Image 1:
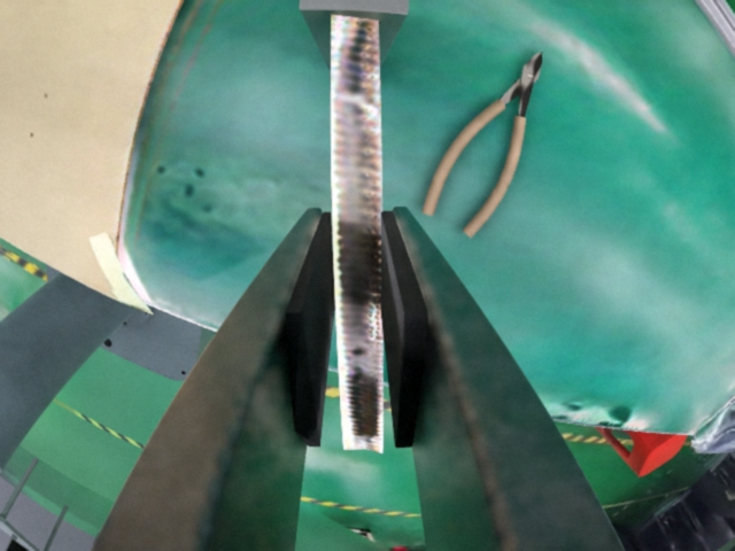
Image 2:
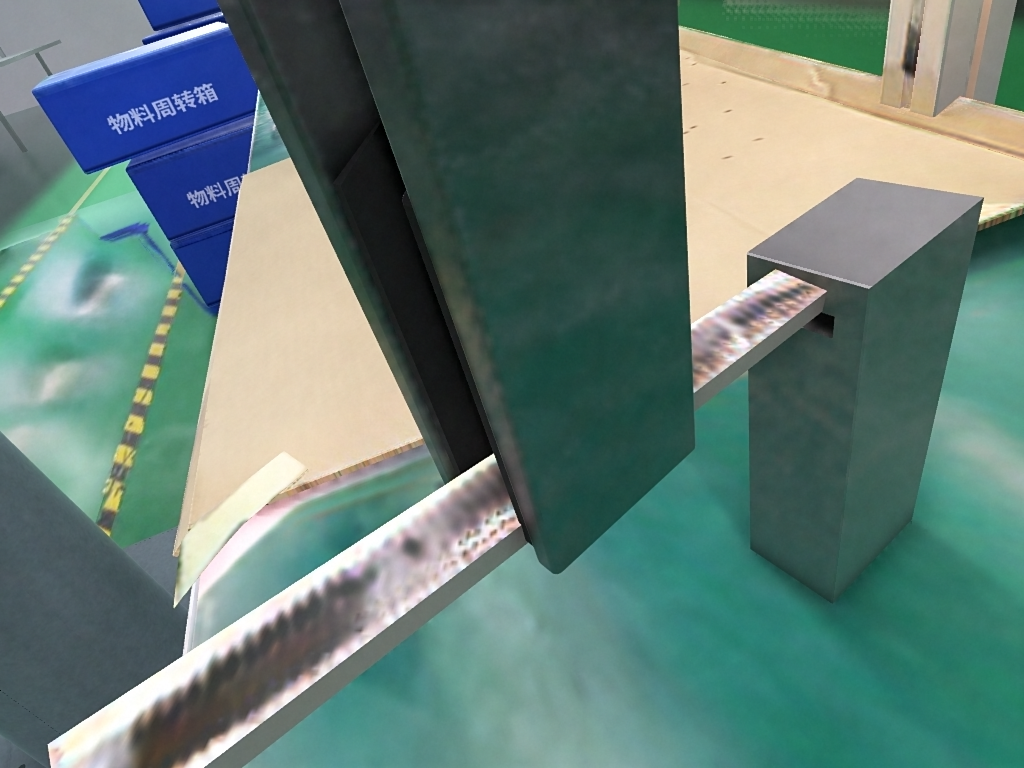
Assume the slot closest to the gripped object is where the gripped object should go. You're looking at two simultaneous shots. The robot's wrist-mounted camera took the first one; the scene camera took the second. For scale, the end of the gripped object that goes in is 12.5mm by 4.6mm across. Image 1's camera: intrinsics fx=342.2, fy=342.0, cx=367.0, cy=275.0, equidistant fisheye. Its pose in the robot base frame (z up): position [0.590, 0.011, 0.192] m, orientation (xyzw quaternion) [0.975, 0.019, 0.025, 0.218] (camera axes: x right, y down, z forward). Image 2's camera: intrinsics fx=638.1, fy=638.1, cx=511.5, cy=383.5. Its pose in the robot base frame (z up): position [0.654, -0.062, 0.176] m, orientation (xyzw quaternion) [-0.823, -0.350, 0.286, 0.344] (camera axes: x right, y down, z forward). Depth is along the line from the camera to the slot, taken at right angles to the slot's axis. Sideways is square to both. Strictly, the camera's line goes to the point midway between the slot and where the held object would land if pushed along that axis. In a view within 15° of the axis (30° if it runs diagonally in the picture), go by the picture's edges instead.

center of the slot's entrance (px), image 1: (355, 22)
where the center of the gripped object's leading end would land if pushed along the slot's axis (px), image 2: (803, 286)
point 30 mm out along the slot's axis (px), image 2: (707, 392)
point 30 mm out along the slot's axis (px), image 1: (349, 122)
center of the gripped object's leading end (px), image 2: (800, 288)
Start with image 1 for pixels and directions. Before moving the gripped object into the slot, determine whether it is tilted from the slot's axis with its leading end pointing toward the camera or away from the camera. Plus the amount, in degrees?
away, 6°
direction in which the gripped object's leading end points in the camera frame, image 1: [0.00, -0.94, -0.34]
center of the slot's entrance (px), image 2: (803, 317)
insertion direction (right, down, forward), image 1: [0.06, -0.90, -0.42]
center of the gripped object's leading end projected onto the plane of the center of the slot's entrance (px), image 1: (354, 14)
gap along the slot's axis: 0.9 mm
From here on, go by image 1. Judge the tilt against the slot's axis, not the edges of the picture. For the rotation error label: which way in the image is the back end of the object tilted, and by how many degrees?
Right, 3°
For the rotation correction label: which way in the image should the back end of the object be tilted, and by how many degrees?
Left, 3°
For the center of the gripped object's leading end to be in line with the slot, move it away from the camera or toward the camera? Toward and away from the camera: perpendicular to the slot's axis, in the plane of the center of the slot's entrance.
away
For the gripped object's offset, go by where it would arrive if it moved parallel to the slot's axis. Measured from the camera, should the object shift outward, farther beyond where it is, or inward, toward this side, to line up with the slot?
Outward
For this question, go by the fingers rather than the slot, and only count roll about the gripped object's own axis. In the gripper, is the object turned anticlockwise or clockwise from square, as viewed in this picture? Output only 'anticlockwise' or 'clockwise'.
clockwise
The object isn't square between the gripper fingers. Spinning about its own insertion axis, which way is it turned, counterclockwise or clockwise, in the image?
clockwise
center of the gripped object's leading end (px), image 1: (354, 17)
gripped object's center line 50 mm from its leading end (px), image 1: (354, 202)
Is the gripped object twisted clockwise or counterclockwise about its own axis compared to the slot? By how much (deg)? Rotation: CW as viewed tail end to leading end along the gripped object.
clockwise, 5°
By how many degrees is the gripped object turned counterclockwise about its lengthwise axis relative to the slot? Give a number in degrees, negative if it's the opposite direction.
-5
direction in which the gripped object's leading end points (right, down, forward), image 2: [0.76, -0.46, 0.46]
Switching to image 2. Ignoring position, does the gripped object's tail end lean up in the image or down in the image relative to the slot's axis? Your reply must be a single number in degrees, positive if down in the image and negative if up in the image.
-1
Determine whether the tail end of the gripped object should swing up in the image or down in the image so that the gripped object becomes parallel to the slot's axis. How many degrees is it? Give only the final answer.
down, 1°
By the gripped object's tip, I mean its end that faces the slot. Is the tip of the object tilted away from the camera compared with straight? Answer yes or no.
yes
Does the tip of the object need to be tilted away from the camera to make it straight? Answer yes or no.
no
